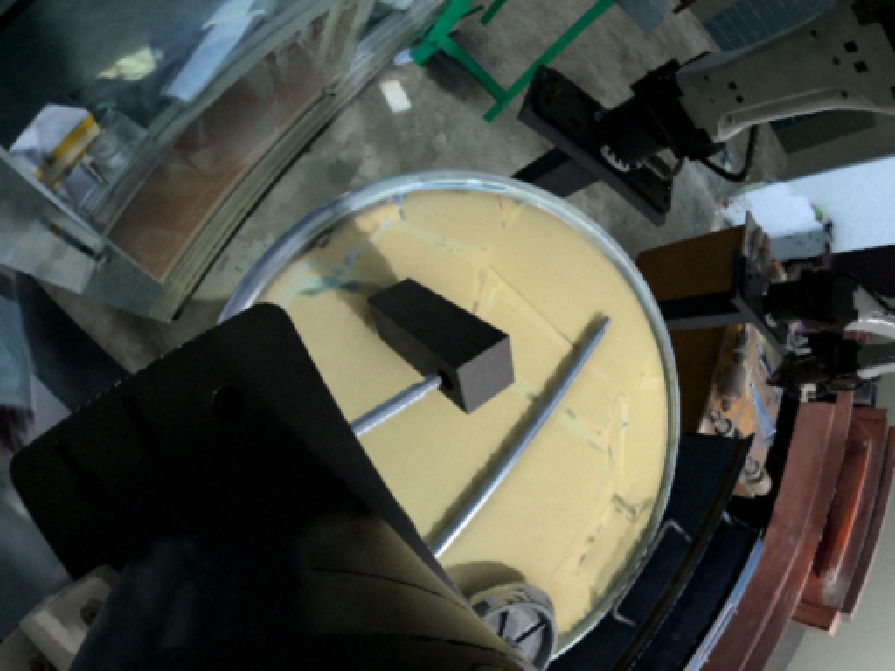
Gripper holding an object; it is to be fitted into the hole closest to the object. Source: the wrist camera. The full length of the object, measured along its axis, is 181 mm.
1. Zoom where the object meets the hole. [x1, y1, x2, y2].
[360, 310, 540, 490]
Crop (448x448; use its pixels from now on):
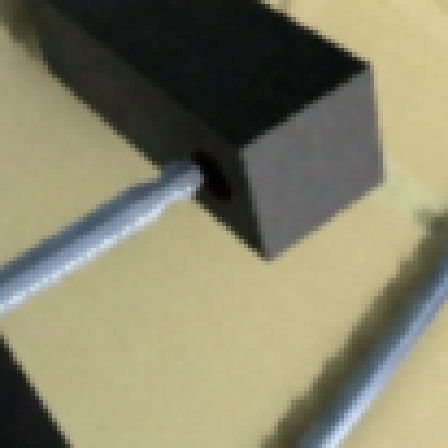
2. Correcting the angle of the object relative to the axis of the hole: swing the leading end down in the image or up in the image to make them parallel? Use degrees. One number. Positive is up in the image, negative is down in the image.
0
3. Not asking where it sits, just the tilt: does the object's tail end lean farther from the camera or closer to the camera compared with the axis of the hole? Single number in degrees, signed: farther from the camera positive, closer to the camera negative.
0
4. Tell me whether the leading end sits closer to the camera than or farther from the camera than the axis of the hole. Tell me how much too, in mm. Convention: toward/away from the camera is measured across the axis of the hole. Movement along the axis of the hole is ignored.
Unclear from this view: probably between 8.0 mm closer and 3.0 mm farther. I'd look again from closer, or from another side.
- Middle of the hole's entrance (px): [211, 175]
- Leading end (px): [194, 171]
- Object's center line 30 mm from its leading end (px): [51, 260]
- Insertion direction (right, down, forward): [0.80, -0.47, 0.38]
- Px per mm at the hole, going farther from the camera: 1.8
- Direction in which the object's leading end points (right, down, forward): [0.79, -0.47, 0.39]
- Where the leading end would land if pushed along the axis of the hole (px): [208, 162]
